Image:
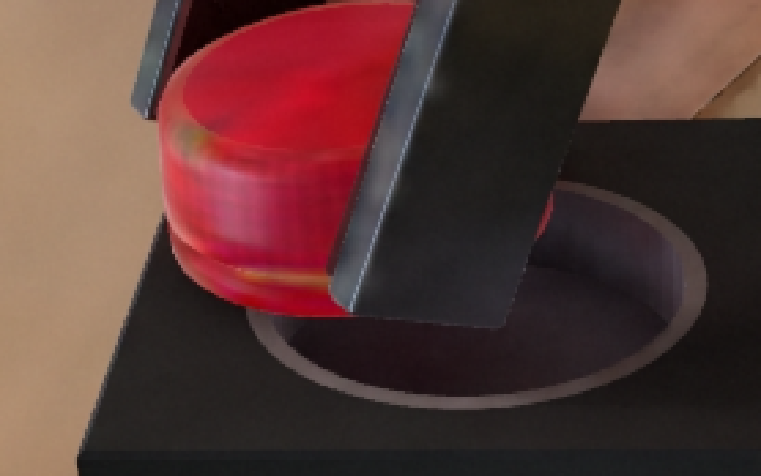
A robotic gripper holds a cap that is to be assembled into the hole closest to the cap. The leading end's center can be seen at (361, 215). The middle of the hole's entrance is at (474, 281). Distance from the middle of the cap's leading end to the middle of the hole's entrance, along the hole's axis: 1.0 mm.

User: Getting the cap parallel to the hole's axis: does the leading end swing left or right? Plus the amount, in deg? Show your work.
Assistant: Leading end at (361, 215)
10 mm back along its center line: (350, 133)
If it were straight, that would be at (354, 132)
The difference has a component of 4.4 px left
At about 9.5 px/mm, that's 4.4 / 9.5 = 0.5 mm
Its rear end leans asin(0.5 / 10) = 3° that way, so its leading end points right
Answer: 3° left
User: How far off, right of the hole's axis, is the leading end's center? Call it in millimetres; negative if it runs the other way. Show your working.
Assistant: Leading end at (361, 215), hole at (474, 281)
Gap along the axis ≈ 1.0 mm
Pushed straight in, it lands at (362, 224)
Its miss has a component of 108.2 px left
Scale that way ≈ 9.55 px/mm
Offset = 108.2 / 9.55 = 11.3 mm
Answer: -11.3
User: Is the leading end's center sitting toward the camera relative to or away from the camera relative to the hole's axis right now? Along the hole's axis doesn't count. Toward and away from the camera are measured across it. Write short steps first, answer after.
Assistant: Leading end at (361, 215), hole at (474, 281)
Gap along the axis ≈ 1.0 mm
Pushed straight in, it lands at (362, 224)
Its miss has a component of 64.7 px away from the camera
Scale that way ≈ 4.69 px/mm
Offset = 64.7 / 4.69 = 13.8 mm
Answer: away
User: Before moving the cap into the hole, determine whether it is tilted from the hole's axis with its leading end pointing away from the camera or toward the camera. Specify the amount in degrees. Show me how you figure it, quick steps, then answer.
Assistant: Leading end at (361, 215)
10 mm back along its center line: (350, 133)
If it were straight, that would be at (354, 132)
The difference has a component of 0.8 px toward the camera
At about 4.23 px/mm, that's 0.8 / 4.23 = 0.2 mm
Its rear end leans asin(0.2 / 10) = 1° that way, so its leading end points away from the camera
Answer: 1° away
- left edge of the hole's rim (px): (265, 295)
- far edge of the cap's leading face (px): (359, 127)
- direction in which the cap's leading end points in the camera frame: [0.12, 0.86, 0.49]
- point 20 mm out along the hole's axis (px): (465, 105)
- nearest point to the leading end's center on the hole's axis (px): (473, 273)
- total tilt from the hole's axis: 3°
